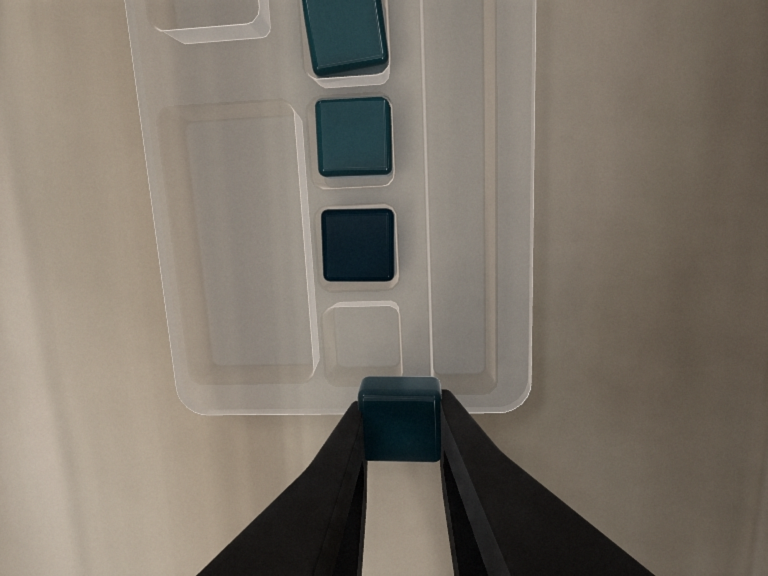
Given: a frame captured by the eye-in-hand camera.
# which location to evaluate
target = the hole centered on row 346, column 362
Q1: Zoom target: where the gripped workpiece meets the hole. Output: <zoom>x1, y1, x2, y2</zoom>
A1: <zoom>250, 220, 560, 530</zoom>
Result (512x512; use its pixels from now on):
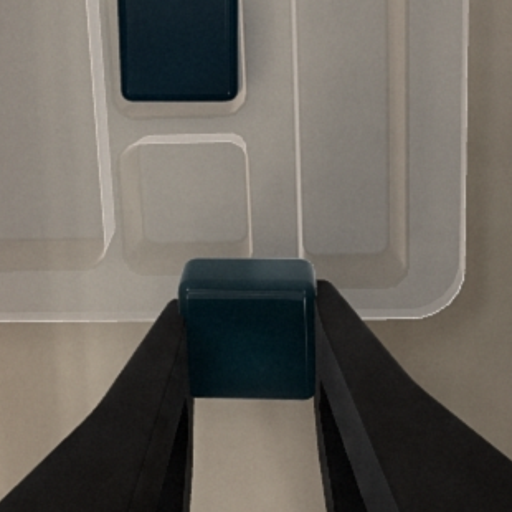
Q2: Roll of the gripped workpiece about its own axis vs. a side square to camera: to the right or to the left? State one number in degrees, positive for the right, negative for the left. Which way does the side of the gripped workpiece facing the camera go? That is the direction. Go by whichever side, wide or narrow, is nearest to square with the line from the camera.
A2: -6
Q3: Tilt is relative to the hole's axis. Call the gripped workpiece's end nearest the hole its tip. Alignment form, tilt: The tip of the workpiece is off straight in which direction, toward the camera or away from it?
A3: The tip is off straight by 8° toward the camera.
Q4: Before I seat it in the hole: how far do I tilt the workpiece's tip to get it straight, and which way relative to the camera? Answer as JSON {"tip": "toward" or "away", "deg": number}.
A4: {"tip": "away", "deg": 8}
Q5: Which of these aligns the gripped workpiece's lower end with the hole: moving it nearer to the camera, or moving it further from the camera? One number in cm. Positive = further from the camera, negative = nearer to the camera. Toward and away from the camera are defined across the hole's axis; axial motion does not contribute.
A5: -1.1
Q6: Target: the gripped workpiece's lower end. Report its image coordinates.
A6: [250, 309]
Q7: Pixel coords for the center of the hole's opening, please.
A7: [185, 209]
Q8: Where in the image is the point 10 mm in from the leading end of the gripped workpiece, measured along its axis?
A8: [247, 348]
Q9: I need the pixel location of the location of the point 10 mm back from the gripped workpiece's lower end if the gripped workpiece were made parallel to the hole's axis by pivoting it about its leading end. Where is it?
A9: [248, 340]
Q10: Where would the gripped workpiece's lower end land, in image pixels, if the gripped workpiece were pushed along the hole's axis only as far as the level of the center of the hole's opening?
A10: [252, 288]
